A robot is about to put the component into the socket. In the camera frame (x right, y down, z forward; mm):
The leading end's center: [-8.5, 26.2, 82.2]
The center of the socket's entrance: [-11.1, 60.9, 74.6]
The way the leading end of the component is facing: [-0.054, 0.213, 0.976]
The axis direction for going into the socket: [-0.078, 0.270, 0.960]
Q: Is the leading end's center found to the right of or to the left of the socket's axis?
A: Right
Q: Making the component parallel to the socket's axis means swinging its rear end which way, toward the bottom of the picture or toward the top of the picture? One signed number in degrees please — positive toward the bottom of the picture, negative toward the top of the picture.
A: -3
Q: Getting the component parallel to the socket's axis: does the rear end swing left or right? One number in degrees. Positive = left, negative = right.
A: -1
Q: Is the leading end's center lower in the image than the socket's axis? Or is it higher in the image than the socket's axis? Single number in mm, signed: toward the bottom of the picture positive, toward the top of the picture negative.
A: -35.4
